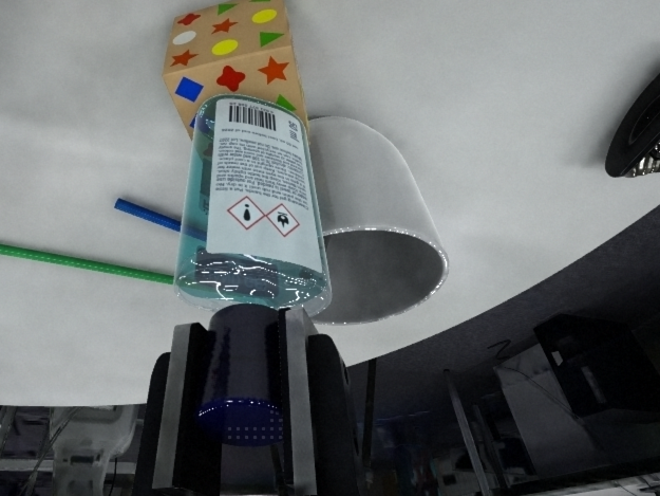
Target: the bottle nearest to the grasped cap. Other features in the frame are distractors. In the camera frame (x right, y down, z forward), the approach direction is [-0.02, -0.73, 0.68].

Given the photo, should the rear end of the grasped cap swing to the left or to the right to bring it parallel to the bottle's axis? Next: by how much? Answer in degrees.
4° right

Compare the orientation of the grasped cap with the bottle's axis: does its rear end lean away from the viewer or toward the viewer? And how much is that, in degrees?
10° toward

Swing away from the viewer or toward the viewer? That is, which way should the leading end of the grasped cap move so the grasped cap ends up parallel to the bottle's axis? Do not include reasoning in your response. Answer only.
toward

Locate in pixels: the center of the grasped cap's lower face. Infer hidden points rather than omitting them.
(250, 328)

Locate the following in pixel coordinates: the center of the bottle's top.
(255, 309)

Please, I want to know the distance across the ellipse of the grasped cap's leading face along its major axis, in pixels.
83

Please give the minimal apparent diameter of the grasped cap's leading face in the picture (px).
49

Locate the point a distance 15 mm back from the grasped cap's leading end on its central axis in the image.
(247, 379)

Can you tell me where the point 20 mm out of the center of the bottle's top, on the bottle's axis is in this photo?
(256, 379)

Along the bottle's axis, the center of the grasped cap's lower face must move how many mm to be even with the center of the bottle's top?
6.0 mm

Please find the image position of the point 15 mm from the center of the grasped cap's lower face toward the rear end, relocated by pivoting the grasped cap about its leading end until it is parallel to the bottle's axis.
(250, 383)

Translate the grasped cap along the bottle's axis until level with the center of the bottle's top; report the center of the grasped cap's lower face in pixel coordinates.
(250, 308)

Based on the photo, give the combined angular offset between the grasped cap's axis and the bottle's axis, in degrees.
10
